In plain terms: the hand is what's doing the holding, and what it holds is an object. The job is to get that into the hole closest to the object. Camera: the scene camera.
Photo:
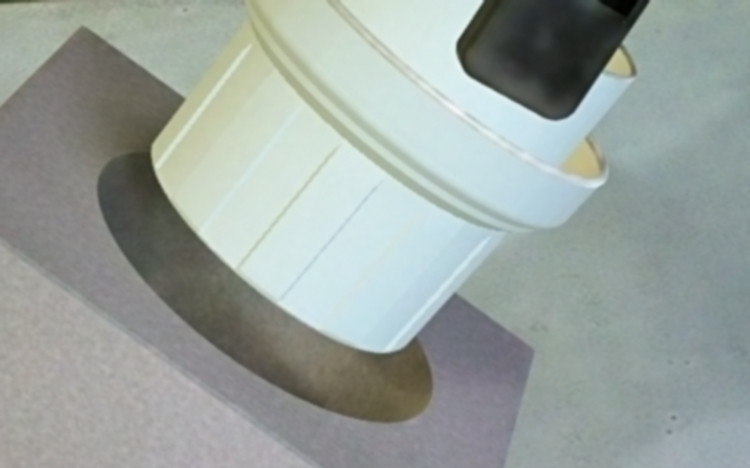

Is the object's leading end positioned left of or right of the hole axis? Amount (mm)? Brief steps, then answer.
Leading end at (277, 245), hole at (268, 283)
Gap along the axis ≈ 7.8 mm
Pushed straight in, it lands at (253, 277)
Its miss has a component of 15.4 px left
Scale that way ≈ 5.54 px/mm
Offset = 15.4 / 5.54 = 2.8 mm
Answer: left, 2.8 mm
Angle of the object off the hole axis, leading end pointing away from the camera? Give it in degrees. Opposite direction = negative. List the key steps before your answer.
Leading end at (277, 245)
50 mm back along its center line: (453, 33)
If it were straight, that would be at (438, 28)
The difference has a component of 6.4 px away from the camera
At about 1.61 px/mm, that's 6.4 / 1.61 = 4.0 mm
Its tail end leans asin(4.0 / 50) = 5° that way, so its leading end points toward the camera
Answer: -5
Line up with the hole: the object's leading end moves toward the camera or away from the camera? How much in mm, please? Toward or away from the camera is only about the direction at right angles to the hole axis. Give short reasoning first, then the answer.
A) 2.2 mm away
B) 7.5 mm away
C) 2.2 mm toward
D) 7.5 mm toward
Leading end at (277, 245), hole at (268, 283)
Gap along the axis ≈ 7.8 mm
Pushed straight in, it lands at (253, 277)
Its miss has a component of 4.7 px toward the camera
Scale that way ≈ 2.12 px/mm
Offset = 4.7 / 2.12 = 2.2 mm
Answer: A
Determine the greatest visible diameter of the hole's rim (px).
402 px
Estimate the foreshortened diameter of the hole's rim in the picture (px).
153 px
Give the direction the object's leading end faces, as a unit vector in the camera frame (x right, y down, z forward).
[-0.61, 0.73, 0.31]
